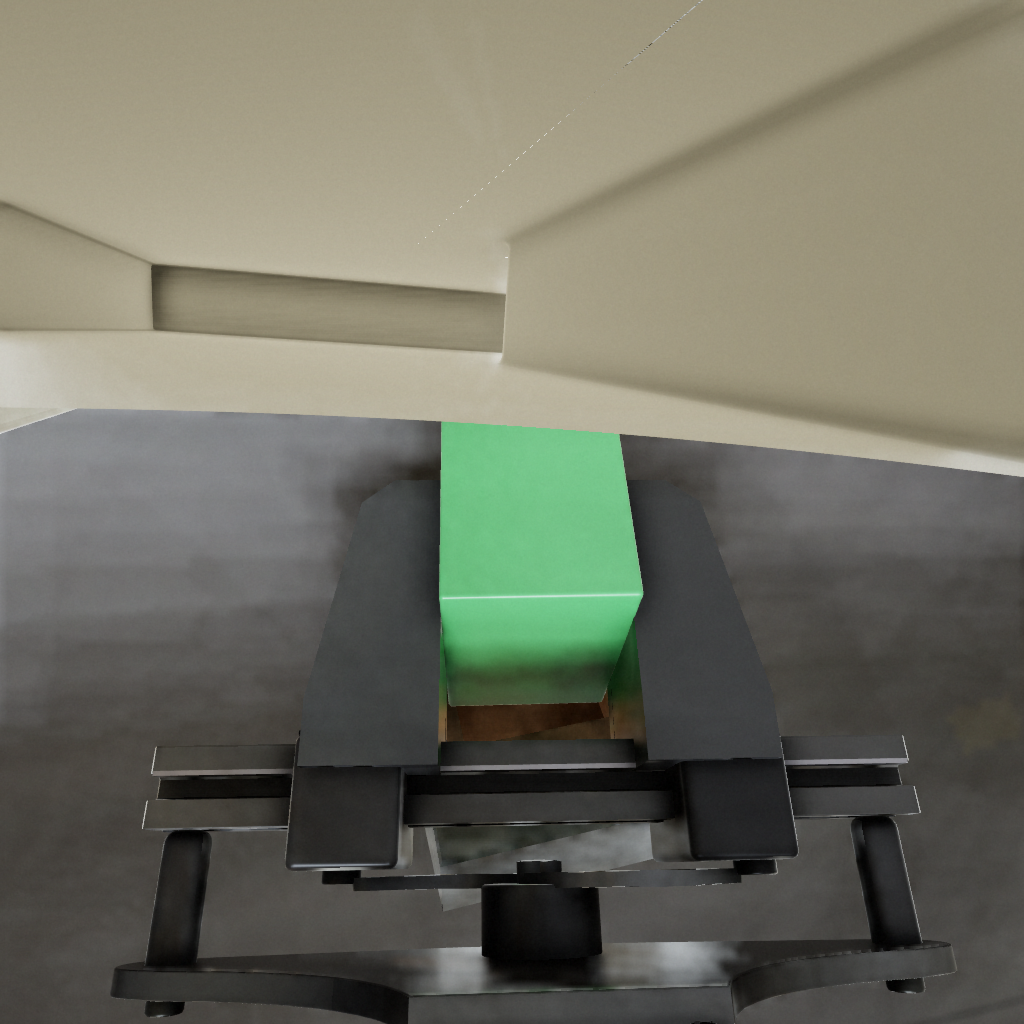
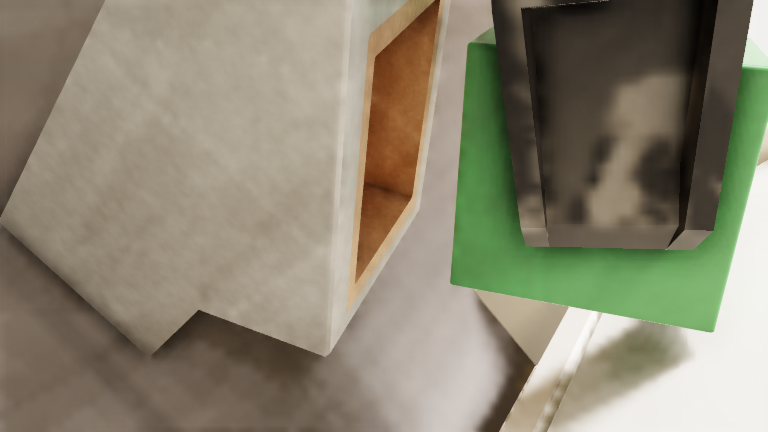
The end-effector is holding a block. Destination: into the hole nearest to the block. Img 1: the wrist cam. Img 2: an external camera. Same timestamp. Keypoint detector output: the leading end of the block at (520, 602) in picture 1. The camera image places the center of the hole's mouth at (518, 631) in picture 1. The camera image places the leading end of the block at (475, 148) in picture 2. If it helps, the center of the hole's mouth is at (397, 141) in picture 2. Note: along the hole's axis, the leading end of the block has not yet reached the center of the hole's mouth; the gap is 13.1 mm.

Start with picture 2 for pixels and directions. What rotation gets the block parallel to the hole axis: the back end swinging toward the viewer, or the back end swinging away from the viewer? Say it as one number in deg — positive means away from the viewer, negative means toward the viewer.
2
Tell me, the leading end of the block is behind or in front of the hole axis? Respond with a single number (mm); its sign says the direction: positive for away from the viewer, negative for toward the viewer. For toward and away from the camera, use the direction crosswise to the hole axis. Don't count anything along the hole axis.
0
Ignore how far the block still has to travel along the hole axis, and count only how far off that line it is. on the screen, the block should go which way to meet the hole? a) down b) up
a
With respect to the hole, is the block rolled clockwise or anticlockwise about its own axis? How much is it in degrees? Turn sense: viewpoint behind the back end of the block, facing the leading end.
clockwise, 11 degrees
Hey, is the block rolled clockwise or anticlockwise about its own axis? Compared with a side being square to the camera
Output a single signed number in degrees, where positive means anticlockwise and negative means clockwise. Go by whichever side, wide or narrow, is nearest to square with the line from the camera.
18
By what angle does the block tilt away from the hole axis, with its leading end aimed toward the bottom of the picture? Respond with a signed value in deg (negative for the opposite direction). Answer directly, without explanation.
8
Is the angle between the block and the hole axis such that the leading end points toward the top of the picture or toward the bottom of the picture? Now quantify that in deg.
down, 8 degrees
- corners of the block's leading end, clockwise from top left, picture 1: (449, 515), (581, 514), (602, 703), (448, 707)
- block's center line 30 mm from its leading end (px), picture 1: (530, 509)
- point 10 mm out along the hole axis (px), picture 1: (521, 602)
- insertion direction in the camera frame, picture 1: [-0.05, 0.67, 0.74]
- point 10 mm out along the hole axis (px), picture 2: (453, 157)
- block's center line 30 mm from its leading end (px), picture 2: (671, 172)
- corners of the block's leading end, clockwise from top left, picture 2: (466, 42), (500, 19), (481, 224), (449, 285)
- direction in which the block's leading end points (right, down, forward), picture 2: [-0.95, -0.15, 0.29]
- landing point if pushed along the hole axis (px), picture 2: (400, 127)
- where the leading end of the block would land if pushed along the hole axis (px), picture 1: (516, 642)
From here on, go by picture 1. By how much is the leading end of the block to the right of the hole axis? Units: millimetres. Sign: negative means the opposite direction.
0
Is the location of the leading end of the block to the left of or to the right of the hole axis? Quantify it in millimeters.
0 mm
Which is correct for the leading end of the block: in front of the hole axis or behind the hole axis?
in front
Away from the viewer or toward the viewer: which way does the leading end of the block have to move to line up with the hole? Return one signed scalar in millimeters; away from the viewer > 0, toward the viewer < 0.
2
